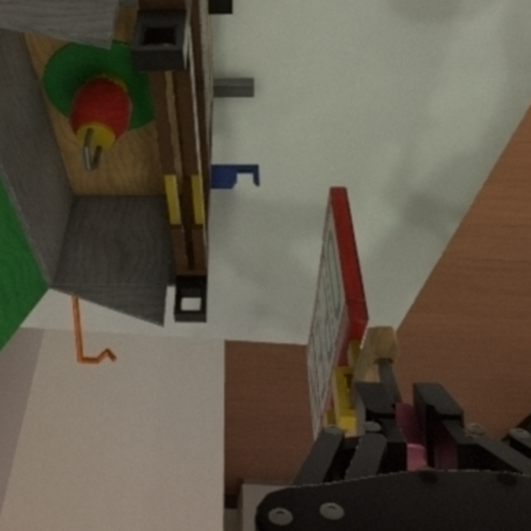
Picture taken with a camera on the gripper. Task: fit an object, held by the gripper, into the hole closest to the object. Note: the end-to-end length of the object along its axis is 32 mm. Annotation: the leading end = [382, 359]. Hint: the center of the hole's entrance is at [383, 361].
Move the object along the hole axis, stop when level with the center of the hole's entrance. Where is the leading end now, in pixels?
[382, 357]
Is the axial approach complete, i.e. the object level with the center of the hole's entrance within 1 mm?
yes
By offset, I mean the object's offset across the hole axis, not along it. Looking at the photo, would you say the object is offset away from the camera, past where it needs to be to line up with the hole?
No
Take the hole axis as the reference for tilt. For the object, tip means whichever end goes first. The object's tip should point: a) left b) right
b
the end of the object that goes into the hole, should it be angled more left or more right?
right
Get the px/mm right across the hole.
3.1
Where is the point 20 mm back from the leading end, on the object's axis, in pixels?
[397, 417]
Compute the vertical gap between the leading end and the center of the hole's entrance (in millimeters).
0.8
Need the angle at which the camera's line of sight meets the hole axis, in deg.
67.3
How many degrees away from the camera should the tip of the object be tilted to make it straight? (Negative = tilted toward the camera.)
-12.9°
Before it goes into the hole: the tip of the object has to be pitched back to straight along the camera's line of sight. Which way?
Toward the lens
